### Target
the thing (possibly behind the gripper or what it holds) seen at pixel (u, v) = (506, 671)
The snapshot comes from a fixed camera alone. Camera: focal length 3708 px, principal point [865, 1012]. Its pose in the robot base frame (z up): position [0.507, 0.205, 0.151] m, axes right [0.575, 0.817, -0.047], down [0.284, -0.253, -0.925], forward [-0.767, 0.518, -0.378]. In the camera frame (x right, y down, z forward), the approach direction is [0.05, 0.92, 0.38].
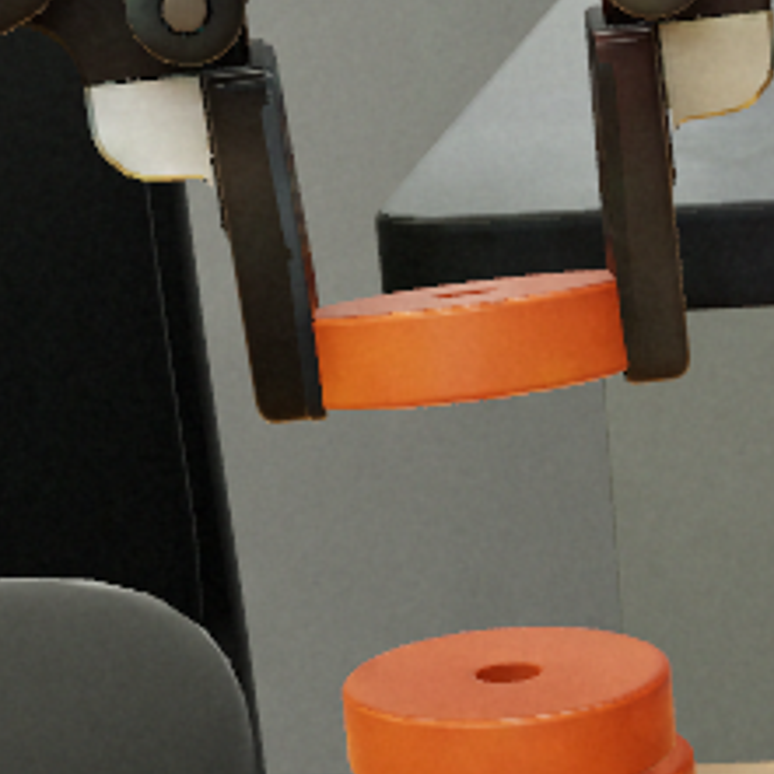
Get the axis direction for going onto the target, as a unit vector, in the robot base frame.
[0.00, 0.00, -1.00]
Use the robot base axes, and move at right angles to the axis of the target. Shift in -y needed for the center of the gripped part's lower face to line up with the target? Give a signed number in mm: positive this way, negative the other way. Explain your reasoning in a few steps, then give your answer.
Move right ≈ 0.4 mm, along [0.48, 0.88, 0.00]
Move away from the camera ≈ -0.4 mm, along [-0.88, 0.48, 0.00]
y: 0.4 × 0.88 + -0.4 × 0.48 = 0.2 mm
Final answer: -0.2
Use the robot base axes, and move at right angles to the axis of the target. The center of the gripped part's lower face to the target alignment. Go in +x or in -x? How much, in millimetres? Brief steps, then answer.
Move right ≈ 0.4 mm, along [0.48, 0.88, 0.00]
Move away from the camera ≈ -0.4 mm, along [-0.88, 0.48, 0.00]
x: 0.4 × 0.48 + -0.4 × -0.88 = 0.5 mm
Final answer: 0.5 mm +x
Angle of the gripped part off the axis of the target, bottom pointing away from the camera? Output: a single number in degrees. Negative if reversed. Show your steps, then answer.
If it were straight, the gripped part would be seen about 78° from end-on
It's seen about 85° from end-on
Its tail end leans 85 - 78 = 7° away from the camera, so its bottom points toward the camera
Final answer: -7
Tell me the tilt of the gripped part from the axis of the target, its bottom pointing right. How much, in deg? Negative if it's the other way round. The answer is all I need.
3
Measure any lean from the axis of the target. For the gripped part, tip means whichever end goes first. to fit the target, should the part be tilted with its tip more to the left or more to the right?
left
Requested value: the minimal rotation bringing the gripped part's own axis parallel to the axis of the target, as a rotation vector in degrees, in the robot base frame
[0, 8, 0]
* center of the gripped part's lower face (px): [477, 387]
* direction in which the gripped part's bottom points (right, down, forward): [0.12, 0.96, 0.26]
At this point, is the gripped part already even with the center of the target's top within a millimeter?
no
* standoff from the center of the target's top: 32.2 mm
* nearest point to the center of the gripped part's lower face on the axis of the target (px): [481, 387]
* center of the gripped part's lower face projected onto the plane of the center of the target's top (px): [502, 670]
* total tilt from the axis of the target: 8°
